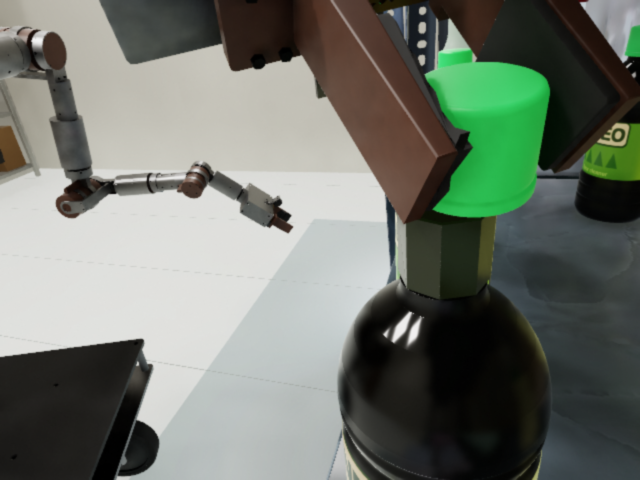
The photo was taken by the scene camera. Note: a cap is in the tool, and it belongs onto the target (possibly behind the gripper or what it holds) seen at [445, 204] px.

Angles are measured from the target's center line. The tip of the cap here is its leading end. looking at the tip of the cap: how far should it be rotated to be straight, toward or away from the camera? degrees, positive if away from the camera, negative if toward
-11.5°

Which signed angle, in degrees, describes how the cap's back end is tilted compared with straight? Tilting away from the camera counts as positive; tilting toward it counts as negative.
-11.5°

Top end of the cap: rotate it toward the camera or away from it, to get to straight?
Away

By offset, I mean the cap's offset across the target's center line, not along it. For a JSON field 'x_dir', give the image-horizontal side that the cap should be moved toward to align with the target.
left

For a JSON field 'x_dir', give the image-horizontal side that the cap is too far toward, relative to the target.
right
